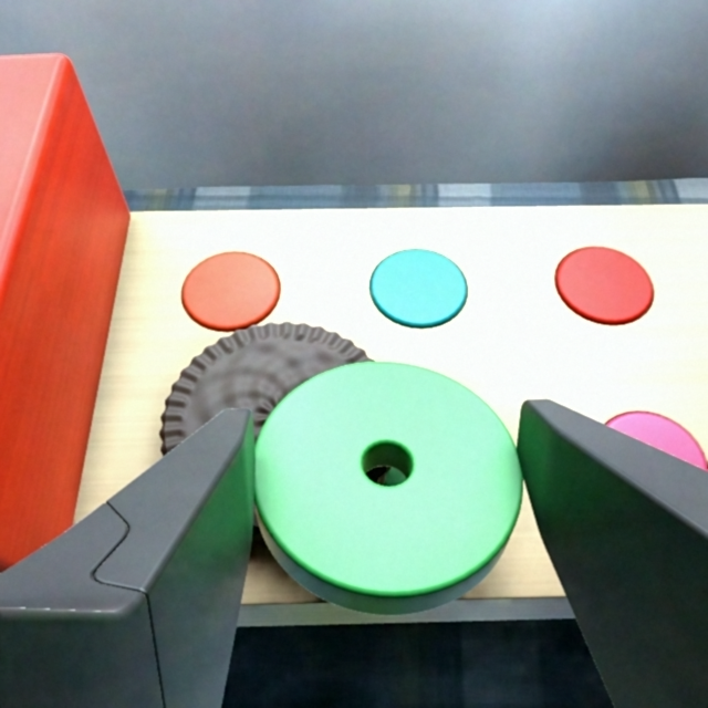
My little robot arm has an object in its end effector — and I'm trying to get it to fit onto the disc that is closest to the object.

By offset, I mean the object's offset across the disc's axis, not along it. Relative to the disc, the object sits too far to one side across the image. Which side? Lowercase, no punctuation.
right

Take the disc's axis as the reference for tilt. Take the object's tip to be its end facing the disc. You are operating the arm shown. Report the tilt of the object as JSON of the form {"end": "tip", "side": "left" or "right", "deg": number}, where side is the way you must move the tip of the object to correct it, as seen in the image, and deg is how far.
{"end": "tip", "side": "right", "deg": 2}

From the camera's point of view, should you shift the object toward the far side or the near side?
The far side

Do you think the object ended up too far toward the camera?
Yes

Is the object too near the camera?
Yes

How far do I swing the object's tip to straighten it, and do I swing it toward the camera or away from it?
10°, away from the camera

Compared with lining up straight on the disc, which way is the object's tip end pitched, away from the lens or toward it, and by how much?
Toward the lens, 10°
